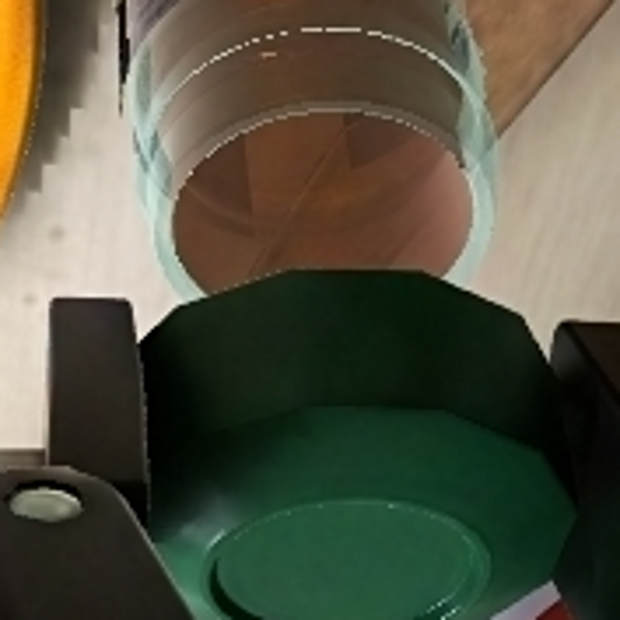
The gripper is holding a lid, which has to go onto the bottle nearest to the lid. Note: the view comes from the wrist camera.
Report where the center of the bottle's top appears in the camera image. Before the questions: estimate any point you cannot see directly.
(322,231)

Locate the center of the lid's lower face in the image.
(325,409)

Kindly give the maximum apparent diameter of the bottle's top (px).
348 px

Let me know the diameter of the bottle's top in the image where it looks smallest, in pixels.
249 px

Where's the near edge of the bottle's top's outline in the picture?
(306,98)

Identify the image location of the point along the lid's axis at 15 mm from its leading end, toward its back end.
(341,552)

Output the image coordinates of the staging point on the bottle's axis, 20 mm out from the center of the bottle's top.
(341,376)

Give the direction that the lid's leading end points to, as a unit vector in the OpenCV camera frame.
[0.02, -0.74, 0.67]

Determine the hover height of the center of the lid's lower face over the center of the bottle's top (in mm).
25.2 mm

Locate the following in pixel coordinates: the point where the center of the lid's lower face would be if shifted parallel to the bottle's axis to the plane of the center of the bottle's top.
(303,221)

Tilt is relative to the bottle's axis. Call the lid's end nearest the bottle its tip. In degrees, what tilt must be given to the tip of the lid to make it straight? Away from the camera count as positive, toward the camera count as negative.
+5°

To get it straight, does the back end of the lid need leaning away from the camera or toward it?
Toward the camera

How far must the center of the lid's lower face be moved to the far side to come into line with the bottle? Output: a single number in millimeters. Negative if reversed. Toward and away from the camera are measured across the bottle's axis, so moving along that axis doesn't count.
1.6

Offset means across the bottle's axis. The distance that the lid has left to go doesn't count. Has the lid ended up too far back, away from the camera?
No
